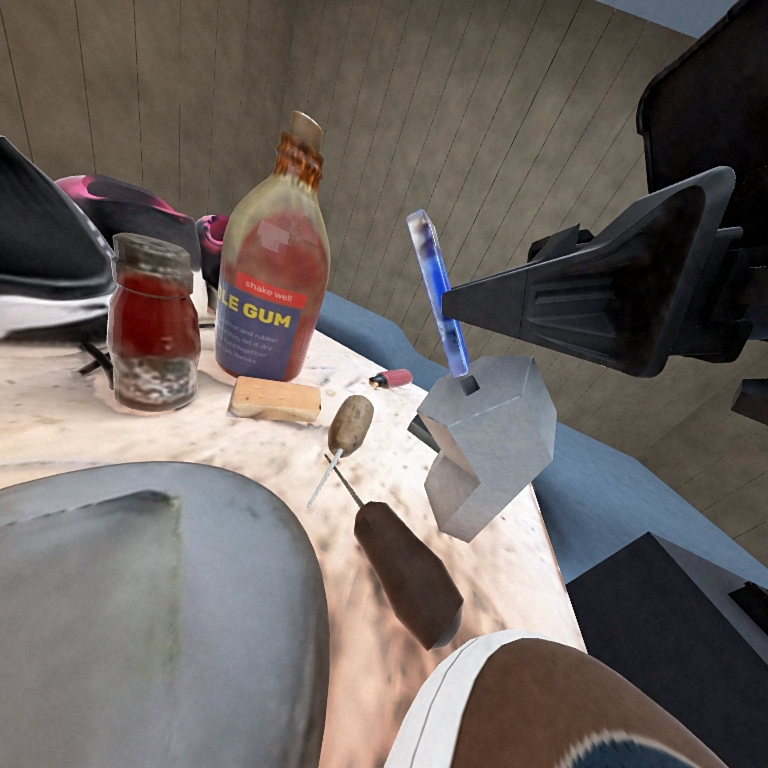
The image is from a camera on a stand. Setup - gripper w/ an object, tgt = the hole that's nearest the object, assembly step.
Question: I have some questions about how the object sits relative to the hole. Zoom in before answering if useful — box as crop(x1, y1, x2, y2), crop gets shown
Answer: crop(340, 220, 550, 430)
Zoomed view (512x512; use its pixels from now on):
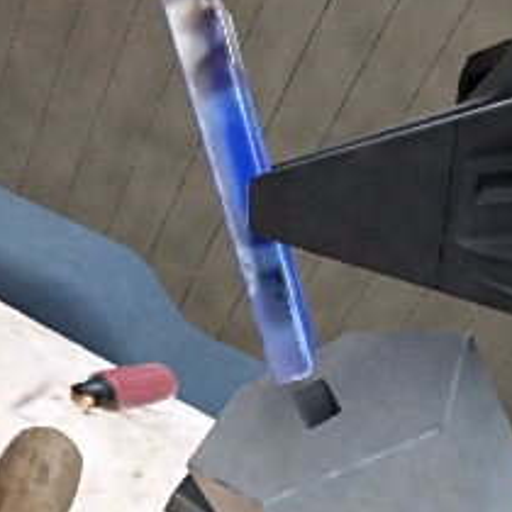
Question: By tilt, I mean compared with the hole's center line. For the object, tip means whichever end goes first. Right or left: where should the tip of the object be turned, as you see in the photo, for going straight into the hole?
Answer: right
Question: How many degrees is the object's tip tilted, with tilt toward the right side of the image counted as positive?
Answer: -12°
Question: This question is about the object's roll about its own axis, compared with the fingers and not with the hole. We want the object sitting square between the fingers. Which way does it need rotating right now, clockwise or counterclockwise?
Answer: It needs rotating counterclockwise, by 12°.
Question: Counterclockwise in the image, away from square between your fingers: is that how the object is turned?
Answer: No
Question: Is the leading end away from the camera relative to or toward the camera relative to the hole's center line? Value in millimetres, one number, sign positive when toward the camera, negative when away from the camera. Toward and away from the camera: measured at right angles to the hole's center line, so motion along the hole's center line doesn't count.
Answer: -4.5
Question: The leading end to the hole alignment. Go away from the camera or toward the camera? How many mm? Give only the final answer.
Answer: Toward, 4.5 mm
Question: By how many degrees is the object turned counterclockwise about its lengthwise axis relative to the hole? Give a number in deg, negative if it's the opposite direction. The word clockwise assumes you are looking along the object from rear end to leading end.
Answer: -14
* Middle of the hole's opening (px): (314, 402)
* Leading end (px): (296, 366)
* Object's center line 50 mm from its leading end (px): (238, 157)
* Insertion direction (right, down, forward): [0.54, 0.80, 0.27]
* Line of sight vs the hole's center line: 64°
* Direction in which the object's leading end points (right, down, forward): [0.36, 0.88, 0.32]
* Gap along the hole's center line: 8.5 mm
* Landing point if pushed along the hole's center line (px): (311, 394)
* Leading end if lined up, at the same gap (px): (298, 373)
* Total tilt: 12°
